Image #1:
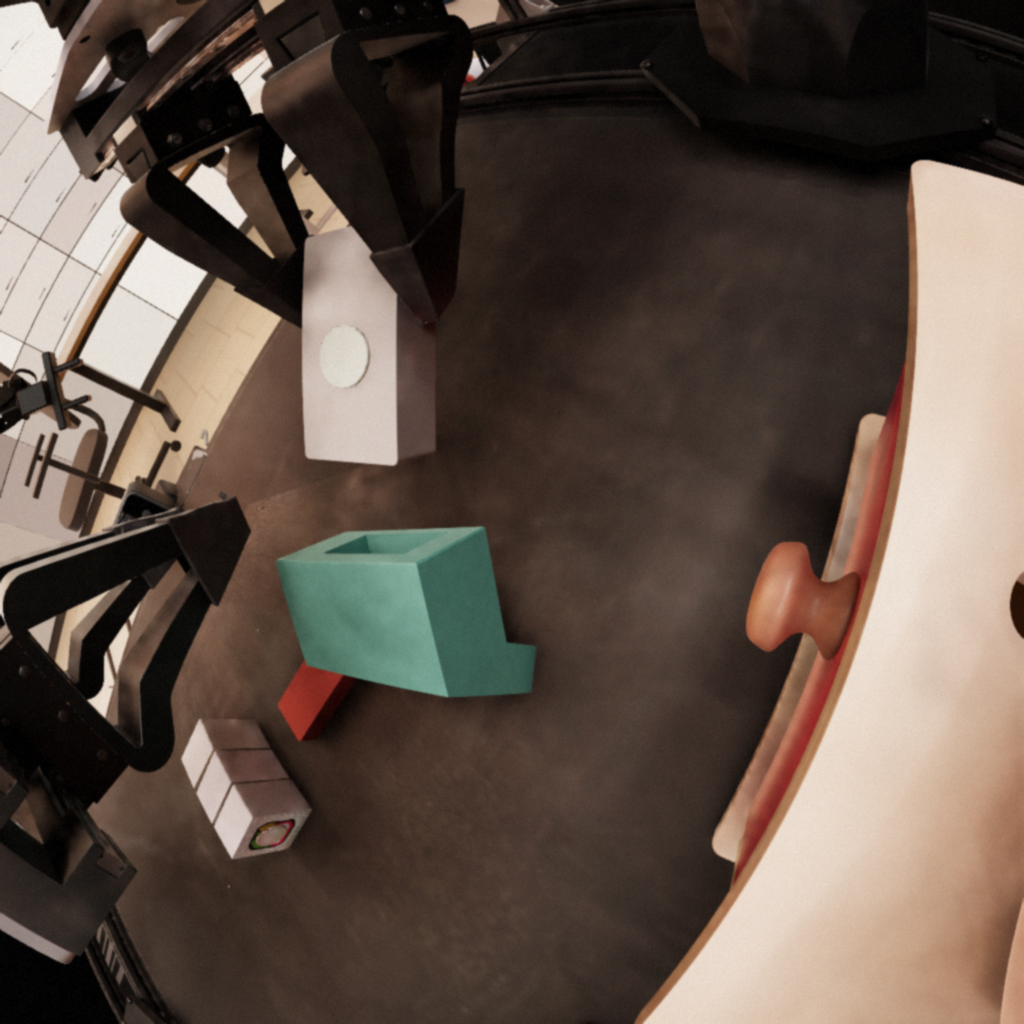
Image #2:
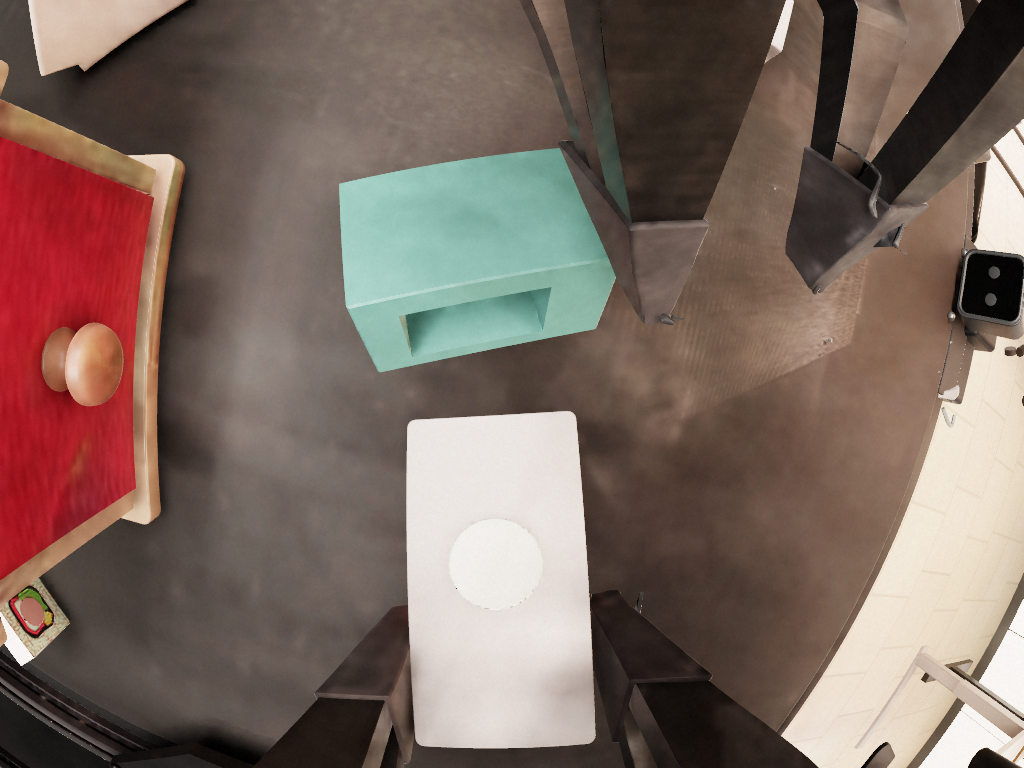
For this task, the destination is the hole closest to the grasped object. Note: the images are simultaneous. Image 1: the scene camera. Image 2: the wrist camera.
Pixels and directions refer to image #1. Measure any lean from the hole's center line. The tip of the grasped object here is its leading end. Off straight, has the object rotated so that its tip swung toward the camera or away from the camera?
Away from the camera
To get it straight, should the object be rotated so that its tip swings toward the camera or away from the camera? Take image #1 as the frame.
Toward the camera
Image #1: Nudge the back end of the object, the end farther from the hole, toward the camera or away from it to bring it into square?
Away from it
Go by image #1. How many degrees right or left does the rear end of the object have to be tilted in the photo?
9° left.
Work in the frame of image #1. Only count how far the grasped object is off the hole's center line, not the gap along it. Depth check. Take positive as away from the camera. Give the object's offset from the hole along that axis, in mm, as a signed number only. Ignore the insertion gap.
-1.2
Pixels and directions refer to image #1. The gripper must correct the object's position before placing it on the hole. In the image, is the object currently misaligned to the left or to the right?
To the right
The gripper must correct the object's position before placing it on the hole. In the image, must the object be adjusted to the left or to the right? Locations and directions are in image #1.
To the left
